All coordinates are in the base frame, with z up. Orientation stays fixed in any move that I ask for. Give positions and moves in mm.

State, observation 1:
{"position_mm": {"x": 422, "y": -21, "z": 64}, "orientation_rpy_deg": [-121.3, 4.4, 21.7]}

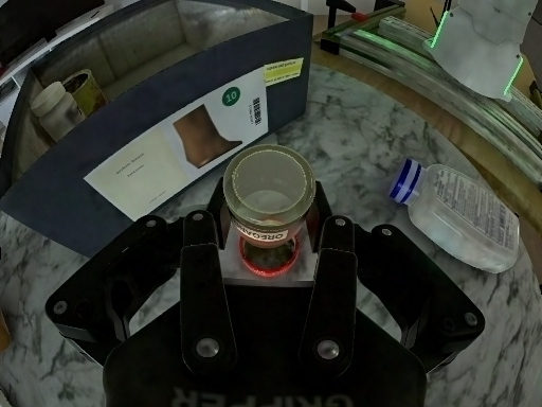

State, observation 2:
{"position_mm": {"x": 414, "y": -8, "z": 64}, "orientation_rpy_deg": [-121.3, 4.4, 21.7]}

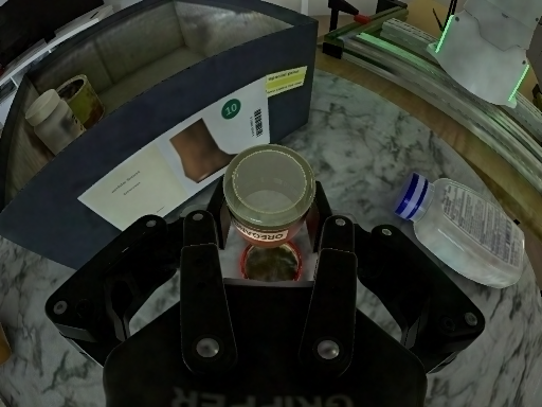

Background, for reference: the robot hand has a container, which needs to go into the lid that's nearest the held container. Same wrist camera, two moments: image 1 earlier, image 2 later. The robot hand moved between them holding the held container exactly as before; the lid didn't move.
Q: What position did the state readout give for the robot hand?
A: {"x": 414, "y": -8, "z": 64}
